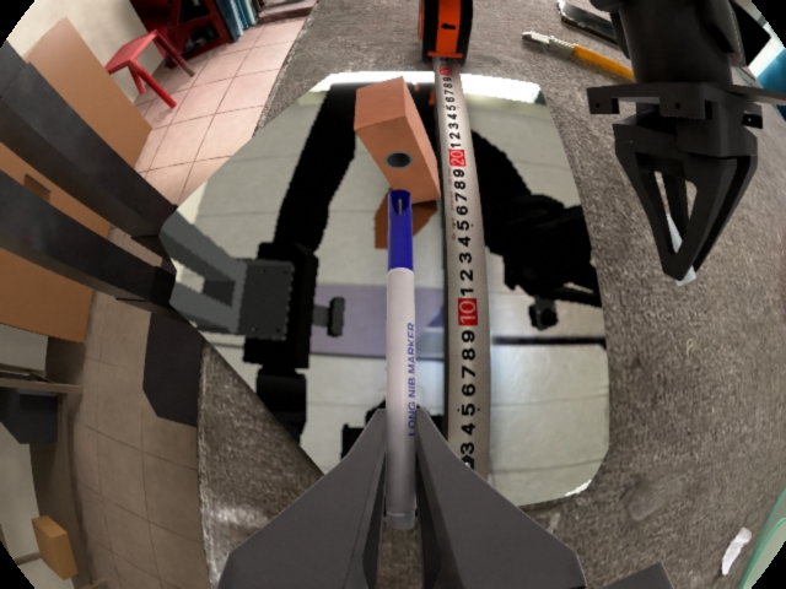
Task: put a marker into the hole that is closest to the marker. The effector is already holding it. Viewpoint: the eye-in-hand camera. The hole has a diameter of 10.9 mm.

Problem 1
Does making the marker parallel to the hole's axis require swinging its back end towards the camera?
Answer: no
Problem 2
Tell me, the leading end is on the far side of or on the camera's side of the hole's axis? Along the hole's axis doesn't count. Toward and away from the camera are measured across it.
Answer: far side
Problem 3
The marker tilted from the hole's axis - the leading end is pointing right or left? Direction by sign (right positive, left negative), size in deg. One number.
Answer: 1.3
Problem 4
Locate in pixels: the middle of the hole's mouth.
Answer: (398, 160)
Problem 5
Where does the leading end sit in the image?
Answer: (399, 196)
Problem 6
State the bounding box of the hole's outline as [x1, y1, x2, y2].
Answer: [386, 152, 410, 167]
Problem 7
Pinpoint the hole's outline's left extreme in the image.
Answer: (386, 160)
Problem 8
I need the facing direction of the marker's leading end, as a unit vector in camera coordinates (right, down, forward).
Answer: [0.00, -0.93, 0.36]
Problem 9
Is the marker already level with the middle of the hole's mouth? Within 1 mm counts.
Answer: no
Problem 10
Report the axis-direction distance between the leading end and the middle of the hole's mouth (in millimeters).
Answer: 17.6 mm
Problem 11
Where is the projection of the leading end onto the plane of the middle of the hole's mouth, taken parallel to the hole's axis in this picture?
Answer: (398, 165)
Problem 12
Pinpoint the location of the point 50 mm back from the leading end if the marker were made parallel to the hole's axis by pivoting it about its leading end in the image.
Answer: (403, 305)
